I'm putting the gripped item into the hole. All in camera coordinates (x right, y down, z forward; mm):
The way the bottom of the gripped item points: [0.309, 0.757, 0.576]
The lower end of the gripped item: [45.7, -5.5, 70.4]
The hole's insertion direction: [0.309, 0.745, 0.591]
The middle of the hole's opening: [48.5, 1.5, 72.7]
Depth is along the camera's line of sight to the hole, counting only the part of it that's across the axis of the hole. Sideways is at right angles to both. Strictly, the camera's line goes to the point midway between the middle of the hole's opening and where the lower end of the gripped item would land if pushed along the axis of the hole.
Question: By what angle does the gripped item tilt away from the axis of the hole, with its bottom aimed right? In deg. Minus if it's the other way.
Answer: 1
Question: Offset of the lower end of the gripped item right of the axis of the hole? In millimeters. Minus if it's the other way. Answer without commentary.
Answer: -2
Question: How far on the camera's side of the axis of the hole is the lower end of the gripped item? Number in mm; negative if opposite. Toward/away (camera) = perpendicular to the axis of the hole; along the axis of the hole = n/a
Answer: -2
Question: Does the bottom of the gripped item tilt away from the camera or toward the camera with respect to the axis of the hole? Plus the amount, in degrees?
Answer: 1° toward
